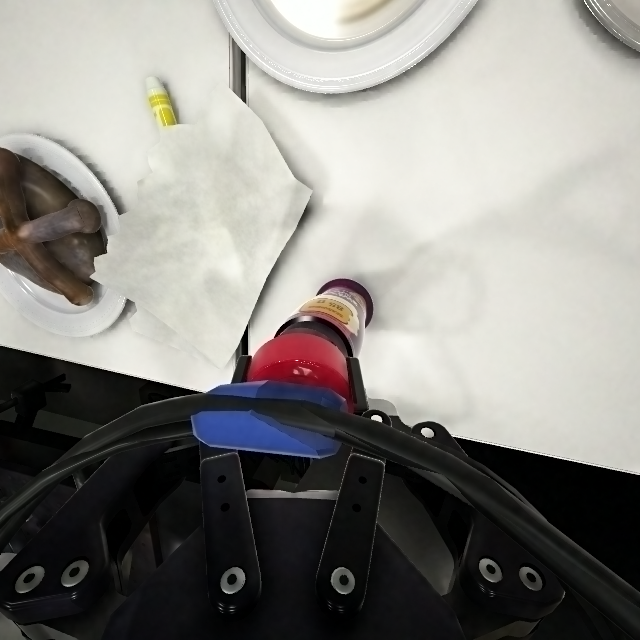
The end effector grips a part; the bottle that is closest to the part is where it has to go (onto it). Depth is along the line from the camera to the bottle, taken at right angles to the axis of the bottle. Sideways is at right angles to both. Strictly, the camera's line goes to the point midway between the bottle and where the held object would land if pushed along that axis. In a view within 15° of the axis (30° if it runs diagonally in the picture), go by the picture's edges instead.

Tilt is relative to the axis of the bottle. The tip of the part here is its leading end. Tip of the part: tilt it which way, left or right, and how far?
19° to the right
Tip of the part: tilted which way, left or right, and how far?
19° to the left
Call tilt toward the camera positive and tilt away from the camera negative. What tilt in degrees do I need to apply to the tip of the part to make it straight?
-2°
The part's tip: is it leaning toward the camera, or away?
toward
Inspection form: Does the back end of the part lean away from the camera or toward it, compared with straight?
The back end leans 2° away from the camera.
